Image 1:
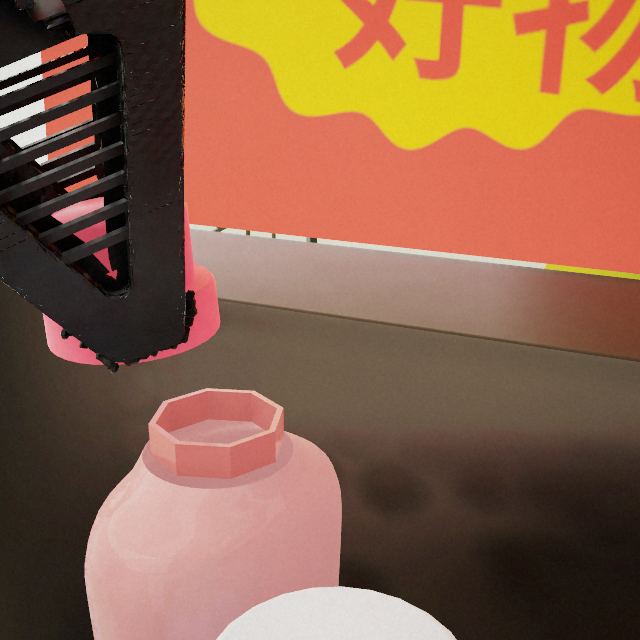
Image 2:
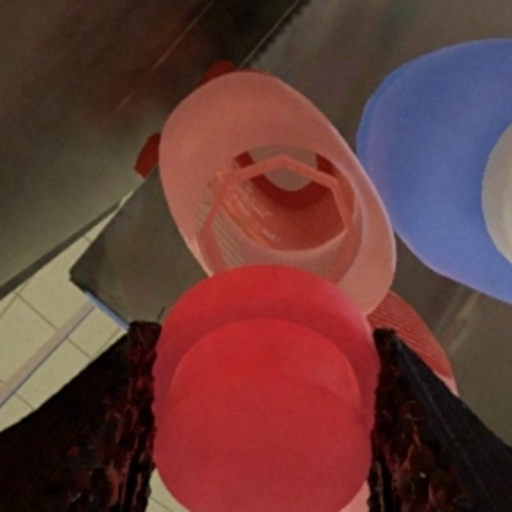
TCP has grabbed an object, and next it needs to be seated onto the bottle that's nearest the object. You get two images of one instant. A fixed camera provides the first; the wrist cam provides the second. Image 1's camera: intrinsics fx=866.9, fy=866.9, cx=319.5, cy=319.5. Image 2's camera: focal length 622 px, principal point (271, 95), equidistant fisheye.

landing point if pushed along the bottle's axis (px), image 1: (142, 421)
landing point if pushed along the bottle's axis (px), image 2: (267, 318)
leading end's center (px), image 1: (135, 330)
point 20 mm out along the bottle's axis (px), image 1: (214, 333)
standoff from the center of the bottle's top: 21.9 mm
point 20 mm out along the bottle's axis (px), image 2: (279, 267)
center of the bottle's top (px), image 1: (217, 415)
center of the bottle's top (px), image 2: (279, 237)

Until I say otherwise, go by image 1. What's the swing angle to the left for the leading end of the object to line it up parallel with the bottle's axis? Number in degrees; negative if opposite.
3

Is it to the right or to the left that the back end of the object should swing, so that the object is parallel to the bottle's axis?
right

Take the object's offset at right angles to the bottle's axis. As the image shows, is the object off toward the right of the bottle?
No

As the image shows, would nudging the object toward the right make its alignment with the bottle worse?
No
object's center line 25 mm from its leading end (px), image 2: (262, 456)
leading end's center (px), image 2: (266, 365)

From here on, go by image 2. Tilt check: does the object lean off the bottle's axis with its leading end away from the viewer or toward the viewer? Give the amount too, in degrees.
toward, 3°

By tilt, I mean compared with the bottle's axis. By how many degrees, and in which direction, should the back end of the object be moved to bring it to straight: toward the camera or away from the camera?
3°, toward the camera

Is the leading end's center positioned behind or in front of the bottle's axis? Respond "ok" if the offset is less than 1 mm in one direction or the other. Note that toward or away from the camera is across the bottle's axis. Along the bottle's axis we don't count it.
behind
